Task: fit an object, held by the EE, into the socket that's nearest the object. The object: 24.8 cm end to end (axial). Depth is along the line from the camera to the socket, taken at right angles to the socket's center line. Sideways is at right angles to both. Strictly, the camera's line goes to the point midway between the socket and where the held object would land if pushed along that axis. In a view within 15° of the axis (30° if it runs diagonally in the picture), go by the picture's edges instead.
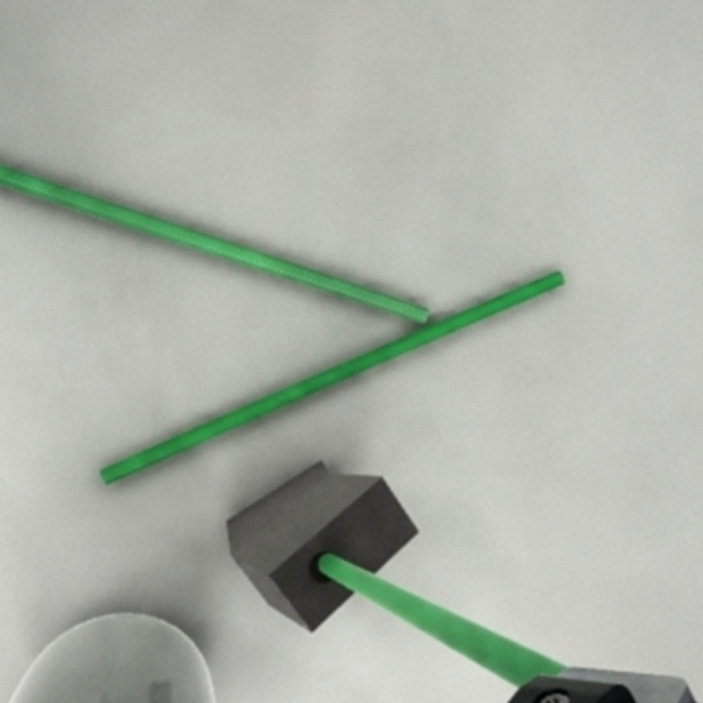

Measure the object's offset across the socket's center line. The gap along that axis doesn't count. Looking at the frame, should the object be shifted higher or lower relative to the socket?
Lower
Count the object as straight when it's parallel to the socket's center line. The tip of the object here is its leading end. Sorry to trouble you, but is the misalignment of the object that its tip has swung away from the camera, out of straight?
Yes
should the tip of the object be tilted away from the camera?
no
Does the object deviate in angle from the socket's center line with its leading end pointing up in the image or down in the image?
up
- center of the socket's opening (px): [323, 567]
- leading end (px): [328, 563]
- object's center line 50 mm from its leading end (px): [373, 587]
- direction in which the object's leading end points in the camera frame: [-0.37, 0.06, 0.93]
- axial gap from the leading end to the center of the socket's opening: 3.0 mm
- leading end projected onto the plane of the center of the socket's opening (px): [325, 562]
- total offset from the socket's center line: 1.8 mm
